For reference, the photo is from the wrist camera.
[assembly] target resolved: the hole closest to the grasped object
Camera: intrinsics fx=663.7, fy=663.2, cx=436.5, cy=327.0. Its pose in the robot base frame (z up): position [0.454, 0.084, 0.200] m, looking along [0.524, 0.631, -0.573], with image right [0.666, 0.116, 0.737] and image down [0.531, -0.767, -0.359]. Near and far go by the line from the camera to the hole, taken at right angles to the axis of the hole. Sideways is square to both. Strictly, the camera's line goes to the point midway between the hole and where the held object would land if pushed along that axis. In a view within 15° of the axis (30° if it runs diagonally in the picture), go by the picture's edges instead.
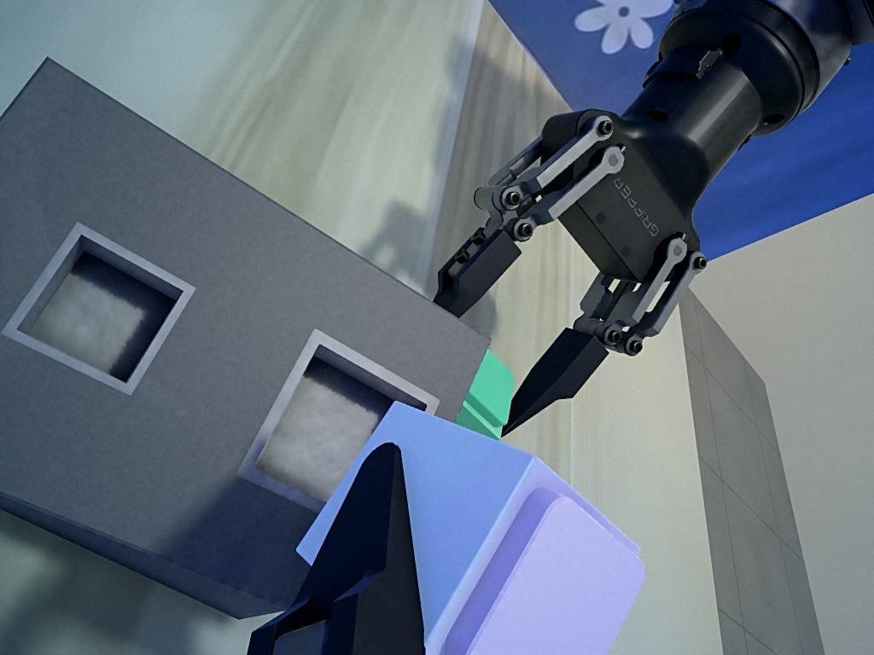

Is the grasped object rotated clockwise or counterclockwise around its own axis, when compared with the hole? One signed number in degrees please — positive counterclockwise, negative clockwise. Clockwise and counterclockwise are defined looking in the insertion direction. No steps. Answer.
-6

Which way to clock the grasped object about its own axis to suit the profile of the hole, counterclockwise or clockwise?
counterclockwise

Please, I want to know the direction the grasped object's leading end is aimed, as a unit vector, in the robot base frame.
[-0.01, 0.54, -0.84]

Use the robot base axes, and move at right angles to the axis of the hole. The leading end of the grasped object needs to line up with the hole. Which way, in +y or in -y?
+y

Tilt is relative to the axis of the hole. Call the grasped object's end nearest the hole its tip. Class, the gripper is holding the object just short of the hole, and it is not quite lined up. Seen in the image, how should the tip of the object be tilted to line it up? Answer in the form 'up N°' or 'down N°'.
down 7°

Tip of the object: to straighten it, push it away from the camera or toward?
Away

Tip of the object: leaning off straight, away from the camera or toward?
Toward

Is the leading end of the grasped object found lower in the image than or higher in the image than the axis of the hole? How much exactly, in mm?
lower, 12 mm

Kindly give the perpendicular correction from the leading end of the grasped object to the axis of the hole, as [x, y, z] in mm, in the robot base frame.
[-5.2, 10.1, 4.0]

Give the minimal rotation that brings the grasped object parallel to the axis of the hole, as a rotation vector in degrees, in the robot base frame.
[-5, -11, -7]

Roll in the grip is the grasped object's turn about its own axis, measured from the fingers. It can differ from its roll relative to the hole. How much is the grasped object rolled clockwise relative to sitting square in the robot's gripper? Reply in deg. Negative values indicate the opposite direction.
0

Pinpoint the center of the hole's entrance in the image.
(345, 434)

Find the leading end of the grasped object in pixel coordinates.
(403, 511)

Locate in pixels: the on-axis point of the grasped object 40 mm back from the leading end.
(550, 605)

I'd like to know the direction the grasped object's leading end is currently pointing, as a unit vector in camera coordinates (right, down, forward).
[-0.56, -0.11, 0.82]

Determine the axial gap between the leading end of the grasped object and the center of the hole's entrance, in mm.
38 mm

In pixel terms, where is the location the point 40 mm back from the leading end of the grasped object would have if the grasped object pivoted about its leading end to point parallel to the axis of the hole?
(518, 559)

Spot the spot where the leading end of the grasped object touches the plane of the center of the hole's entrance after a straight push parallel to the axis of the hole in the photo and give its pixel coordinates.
(342, 485)

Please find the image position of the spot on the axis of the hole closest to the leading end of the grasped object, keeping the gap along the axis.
(407, 447)
